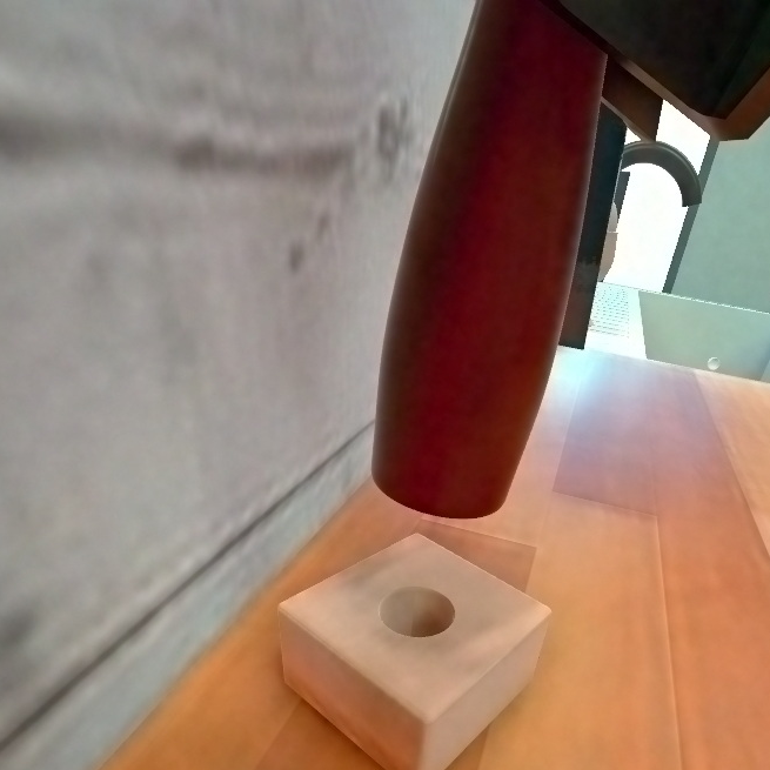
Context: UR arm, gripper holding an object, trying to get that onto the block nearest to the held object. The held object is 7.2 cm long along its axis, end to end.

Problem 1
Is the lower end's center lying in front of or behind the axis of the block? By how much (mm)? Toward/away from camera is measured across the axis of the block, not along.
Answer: 0.4 mm in front

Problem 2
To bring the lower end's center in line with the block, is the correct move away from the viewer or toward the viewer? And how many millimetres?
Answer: 0.4 mm away

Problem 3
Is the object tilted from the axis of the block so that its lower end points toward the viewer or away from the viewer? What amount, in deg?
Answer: 1.2 degrees toward

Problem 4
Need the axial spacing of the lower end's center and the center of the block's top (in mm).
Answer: 20.5

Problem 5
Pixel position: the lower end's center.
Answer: (438, 485)

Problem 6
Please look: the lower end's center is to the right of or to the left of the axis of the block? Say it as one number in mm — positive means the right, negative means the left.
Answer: +0.6

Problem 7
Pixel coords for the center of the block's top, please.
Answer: (421, 606)

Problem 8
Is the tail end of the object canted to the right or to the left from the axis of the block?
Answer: Right

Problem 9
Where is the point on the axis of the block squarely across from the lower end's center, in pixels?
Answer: (434, 483)

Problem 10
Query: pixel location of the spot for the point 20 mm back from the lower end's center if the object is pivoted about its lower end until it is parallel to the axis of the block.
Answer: (458, 314)

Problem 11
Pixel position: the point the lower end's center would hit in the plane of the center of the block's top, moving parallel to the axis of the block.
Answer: (424, 608)
